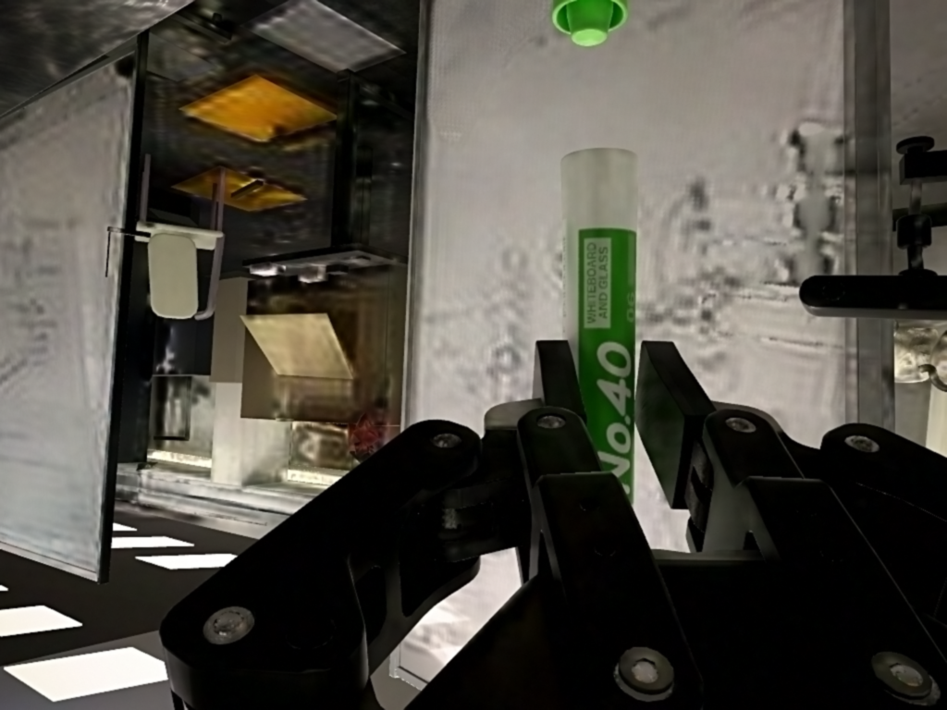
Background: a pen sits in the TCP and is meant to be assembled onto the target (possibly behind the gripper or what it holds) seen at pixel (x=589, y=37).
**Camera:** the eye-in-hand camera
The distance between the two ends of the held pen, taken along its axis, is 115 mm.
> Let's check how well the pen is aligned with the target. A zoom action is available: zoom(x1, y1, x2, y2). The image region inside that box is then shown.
zoom(460, 20, 820, 380)
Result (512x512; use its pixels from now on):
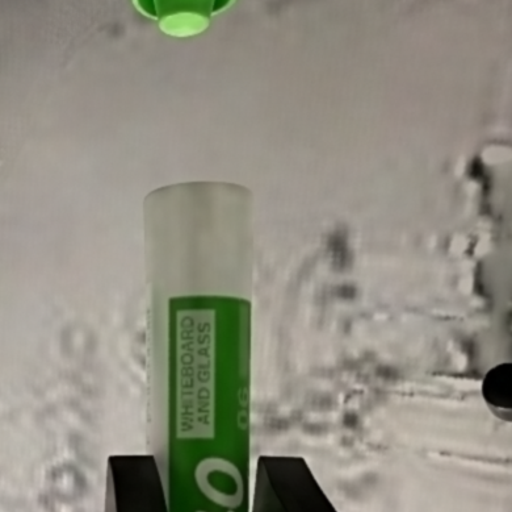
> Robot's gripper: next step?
Swing the pen's back end 4° nearer to the camera, pivoting on its leading end. Move the pen 3.1 mm to the left and 5.2 mm further from the camera. Then guide it straight on.
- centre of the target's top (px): [183, 25]
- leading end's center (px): [198, 195]
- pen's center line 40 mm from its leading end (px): [197, 435]
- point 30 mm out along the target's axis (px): [180, 192]
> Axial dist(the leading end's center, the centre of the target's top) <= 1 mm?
no
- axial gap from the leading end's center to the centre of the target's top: 32.6 mm
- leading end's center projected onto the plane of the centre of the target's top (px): [202, 8]
